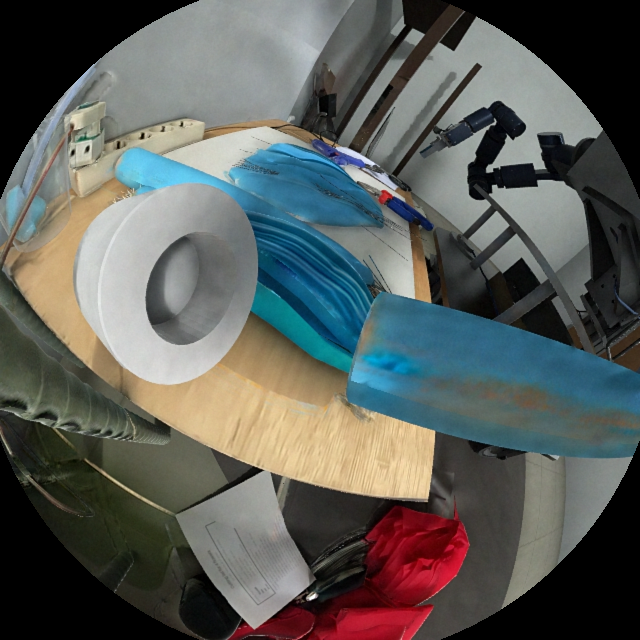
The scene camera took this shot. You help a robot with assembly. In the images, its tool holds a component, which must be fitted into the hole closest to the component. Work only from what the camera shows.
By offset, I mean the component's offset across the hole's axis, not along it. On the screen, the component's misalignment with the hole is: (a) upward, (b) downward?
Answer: (b) downward

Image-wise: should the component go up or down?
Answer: Up

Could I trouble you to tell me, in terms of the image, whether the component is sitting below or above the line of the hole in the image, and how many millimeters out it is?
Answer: Below, 1.4 mm

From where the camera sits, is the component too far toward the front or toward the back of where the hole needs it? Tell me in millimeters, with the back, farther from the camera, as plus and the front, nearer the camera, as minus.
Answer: +21.3 mm
